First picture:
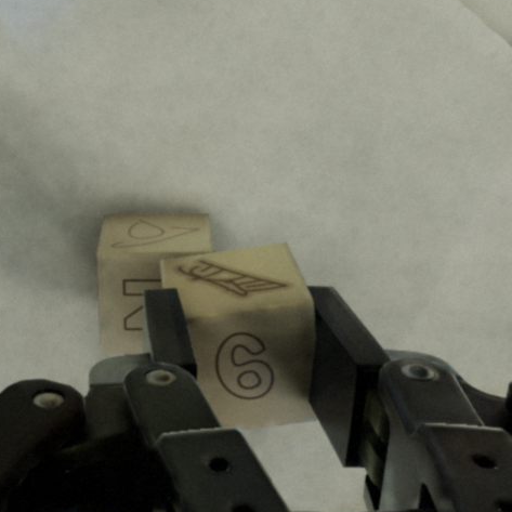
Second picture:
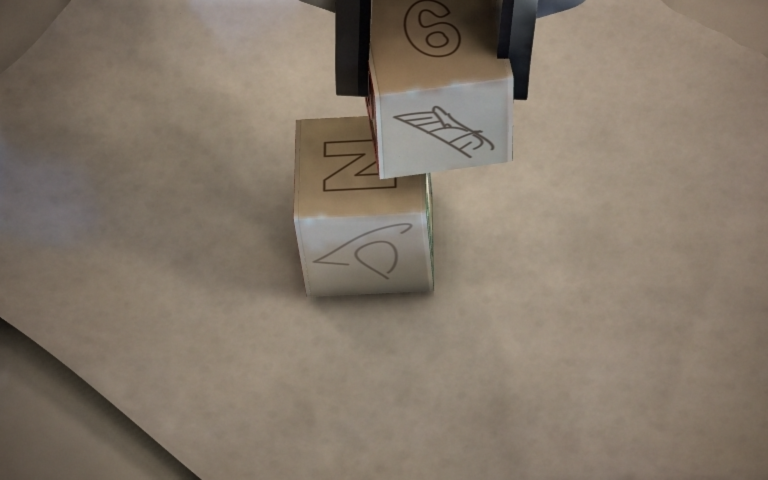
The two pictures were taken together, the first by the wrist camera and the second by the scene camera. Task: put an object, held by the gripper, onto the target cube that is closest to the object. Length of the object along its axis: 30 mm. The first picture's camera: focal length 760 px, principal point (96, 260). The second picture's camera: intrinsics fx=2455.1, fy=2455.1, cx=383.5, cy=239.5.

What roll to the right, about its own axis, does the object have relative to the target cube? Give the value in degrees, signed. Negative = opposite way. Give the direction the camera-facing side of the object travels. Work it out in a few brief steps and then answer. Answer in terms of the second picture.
Across its leading end, its midline runs from (370, 128) to (501, 111)
Matched to the target cube, that would run from (369, 121) to (502, 118)
So it's rolled about 8° to the right
So: 8
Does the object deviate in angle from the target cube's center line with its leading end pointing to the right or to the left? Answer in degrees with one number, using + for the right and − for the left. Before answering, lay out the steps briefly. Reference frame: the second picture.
Leading end at (435, 119)
20 mm back along its center line: (434, 62)
If it were straight, that would be at (430, 60)
The difference has a component of 3.6 px to the right
At about 4.62 px/mm, that's 3.6 / 4.62 = 0.8 mm
Its tail end leans asin(0.8 / 20) = 2° that way, so its leading end points to the left
So: -2
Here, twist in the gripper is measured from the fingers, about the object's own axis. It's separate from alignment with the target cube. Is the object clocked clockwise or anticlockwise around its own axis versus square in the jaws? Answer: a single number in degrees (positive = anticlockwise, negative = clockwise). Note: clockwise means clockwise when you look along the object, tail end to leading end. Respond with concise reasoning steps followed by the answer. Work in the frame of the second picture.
Across its leading end, its midline runs from (370, 128) to (501, 111)
Square in the fingers, that would run from (369, 119) to (502, 119)
So it's rolled about 10° anticlockwise
So: 10
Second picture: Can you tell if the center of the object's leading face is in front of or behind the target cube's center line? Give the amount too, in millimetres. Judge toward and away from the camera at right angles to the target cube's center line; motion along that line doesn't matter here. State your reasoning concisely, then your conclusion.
The second picture: leading end at (435, 119), target cube at (359, 164)
The first picture: leading end at (228, 305), target cube at (155, 305)
Let g be the gap along the axis, d the offset away from the second picture's camera, and s the offset to the right in the second picture
s ≈ 18.0 mm
In the second picture it looks 7.7 mm out along the axis: 0.64 g + 0.77 d - 0.02 s = 7.7
In the first picture it looks -0.4 mm out along the axis: 0.45 g - 0.89 d - 0.09 s = -0.4
Solving: g = 8.9 mm, d = 3.1 mm
So: 3.1 mm behind
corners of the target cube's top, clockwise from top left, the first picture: (95, 252), (215, 251), (212, 356), (100, 355)
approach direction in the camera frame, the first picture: [0.08, -0.39, 0.92]
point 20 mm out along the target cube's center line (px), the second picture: (352, 106)
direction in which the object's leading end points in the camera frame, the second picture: [0.03, 0.58, 0.81]
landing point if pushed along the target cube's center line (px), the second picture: (438, 145)
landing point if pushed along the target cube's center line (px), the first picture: (225, 289)
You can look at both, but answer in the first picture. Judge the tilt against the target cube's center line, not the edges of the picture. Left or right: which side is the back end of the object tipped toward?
Right
